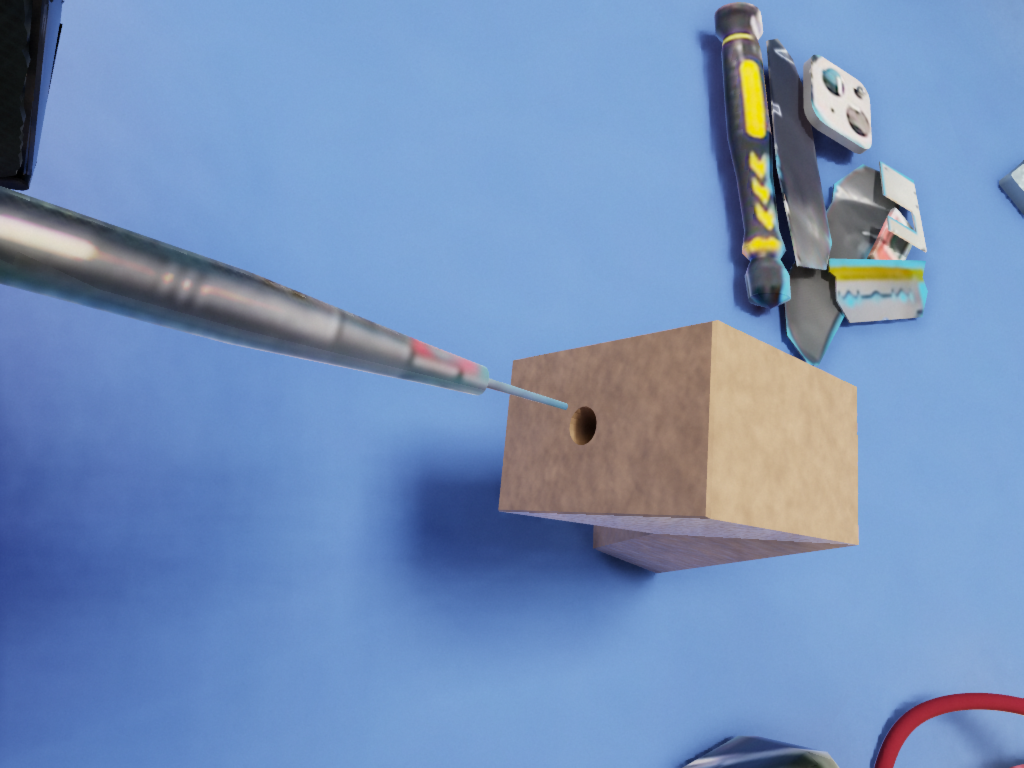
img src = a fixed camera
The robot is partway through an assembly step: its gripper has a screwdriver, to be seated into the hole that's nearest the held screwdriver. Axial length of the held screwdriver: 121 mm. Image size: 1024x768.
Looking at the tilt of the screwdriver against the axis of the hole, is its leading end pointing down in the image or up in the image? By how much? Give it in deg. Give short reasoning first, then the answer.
Leading end at (565, 406)
50 mm back along its center line: (297, 325)
If it were straight, that would be at (295, 329)
The difference has a component of 4.7 px up in the image
At about 7.76 px/mm, that's 4.7 / 7.76 = 0.6 mm
Its tail end leans asin(0.6 / 50) = 1° that way, so its leading end points down in the image
Final answer: 1 deg down
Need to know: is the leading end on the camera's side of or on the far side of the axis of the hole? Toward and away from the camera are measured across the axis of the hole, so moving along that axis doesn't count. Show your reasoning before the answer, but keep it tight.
Leading end at (565, 406), hole at (583, 425)
Gap along the axis ≈ 6.8 mm
Pushed straight in, it lands at (592, 414)
Its miss has a component of 5.9 px towards the camera
Scale that way ≈ 4.02 px/mm
Offset = 5.9 / 4.02 = 1.5 mm
Final answer: camera's side
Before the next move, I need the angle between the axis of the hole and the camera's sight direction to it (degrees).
45
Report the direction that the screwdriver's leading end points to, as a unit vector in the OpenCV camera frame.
[0.74, 0.23, 0.64]
